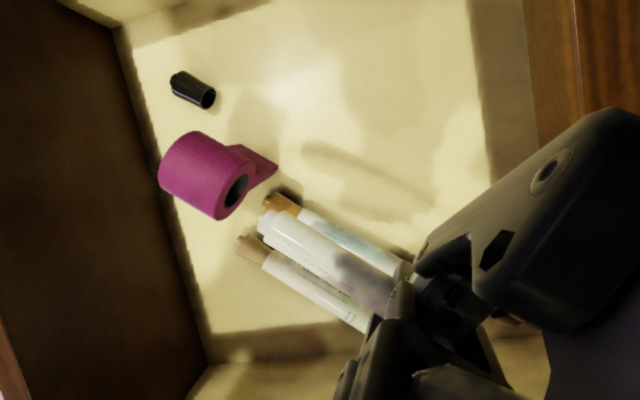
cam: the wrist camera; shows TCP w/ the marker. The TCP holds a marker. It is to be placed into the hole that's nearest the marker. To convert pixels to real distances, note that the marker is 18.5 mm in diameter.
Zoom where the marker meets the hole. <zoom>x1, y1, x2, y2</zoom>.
<zoom>160, 120, 400, 360</zoom>
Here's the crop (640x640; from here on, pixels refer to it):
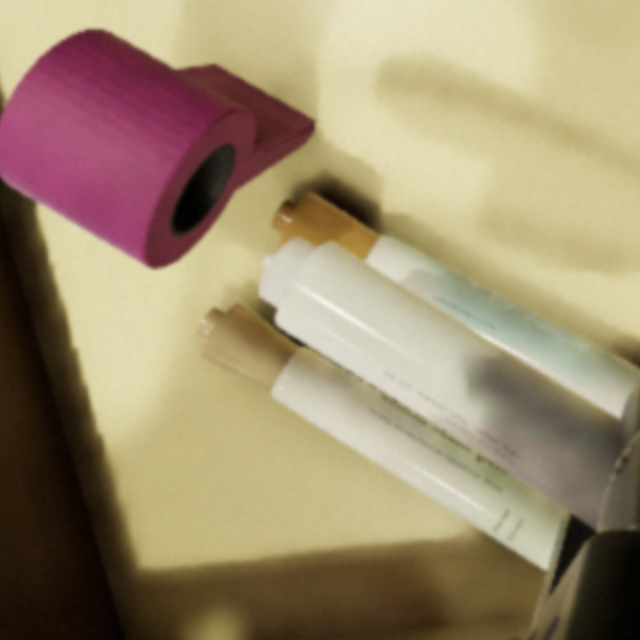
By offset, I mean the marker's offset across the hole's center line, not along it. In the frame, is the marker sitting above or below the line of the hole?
Below
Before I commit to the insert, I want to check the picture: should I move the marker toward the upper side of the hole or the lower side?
Move it toward the upper side in the picture.
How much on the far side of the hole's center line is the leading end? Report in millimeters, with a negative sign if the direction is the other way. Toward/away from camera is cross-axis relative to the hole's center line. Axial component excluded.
-9
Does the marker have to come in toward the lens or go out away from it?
out
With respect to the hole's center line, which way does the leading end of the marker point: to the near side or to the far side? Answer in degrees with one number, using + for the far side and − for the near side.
+9.3
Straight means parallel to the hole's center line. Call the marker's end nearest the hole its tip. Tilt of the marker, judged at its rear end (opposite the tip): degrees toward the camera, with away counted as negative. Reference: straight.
9.3°
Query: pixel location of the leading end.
(265, 257)
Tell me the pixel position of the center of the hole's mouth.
(204, 190)
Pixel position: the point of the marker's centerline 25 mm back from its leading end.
(375, 326)
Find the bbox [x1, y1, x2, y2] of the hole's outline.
[173, 148, 232, 232]
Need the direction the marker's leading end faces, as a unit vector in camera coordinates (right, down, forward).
[-0.85, -0.49, 0.22]
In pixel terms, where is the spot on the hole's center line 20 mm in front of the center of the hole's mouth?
(288, 239)
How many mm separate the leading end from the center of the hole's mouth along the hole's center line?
20 mm
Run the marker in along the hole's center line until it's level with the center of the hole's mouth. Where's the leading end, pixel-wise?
(175, 205)
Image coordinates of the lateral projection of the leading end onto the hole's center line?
(287, 239)
